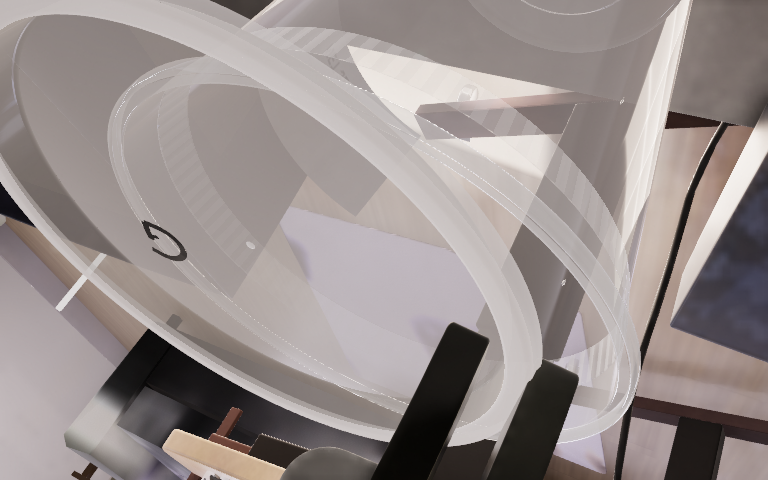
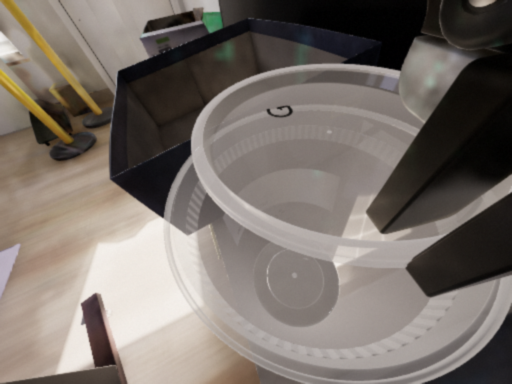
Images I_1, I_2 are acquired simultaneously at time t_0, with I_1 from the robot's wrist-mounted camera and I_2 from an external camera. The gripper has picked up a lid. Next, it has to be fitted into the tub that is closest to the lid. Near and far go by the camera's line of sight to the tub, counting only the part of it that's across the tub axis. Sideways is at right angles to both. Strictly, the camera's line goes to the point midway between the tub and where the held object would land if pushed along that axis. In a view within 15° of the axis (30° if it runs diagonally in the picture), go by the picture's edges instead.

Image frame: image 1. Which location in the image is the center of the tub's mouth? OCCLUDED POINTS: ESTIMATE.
(349, 294)
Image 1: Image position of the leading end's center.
(252, 243)
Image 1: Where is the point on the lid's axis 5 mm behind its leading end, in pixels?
(237, 262)
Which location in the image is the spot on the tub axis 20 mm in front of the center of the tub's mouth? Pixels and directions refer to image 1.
(300, 374)
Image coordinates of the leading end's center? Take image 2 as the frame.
(329, 132)
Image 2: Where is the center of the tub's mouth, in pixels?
(307, 179)
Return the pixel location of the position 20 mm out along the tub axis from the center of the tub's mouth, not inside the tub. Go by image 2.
(313, 137)
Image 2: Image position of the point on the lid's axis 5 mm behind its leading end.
(332, 122)
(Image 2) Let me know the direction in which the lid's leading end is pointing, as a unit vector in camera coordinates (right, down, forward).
[0.07, 0.62, 0.78]
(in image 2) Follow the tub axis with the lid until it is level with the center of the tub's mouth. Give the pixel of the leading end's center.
(326, 144)
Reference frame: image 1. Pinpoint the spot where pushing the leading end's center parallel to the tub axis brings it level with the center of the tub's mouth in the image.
(269, 219)
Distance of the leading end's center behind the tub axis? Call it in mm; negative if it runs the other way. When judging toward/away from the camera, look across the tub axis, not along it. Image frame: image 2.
23
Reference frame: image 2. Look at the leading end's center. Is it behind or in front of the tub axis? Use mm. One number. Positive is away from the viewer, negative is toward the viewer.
23
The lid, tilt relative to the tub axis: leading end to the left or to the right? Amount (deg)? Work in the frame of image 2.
3.2° left
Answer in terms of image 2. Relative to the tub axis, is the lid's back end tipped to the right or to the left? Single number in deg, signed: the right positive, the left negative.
3.2
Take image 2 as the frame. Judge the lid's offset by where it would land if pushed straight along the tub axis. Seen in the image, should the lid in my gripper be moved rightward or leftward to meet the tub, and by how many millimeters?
Leftward, 5 mm
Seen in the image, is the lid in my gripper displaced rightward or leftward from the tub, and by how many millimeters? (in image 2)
Rightward, 5 mm
